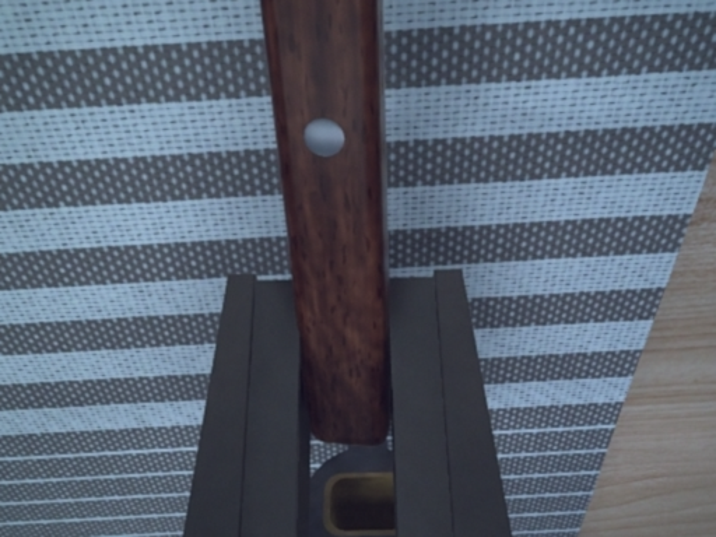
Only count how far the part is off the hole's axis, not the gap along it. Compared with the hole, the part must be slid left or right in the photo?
Right
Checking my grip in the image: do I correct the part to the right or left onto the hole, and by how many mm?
Right, 2.2 mm
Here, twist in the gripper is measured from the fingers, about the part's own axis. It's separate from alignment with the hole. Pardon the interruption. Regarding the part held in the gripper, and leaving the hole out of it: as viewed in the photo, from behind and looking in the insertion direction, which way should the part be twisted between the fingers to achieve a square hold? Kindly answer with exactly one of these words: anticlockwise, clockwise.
anticlockwise
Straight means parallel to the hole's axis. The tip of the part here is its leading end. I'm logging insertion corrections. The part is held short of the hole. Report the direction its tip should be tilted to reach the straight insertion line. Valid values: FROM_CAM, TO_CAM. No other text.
FROM_CAM
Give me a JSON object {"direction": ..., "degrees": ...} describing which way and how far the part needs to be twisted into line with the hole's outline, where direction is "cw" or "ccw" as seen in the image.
{"direction": "ccw", "degrees": 8}
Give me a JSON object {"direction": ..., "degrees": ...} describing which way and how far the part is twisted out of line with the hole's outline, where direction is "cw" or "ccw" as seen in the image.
{"direction": "cw", "degrees": 8}
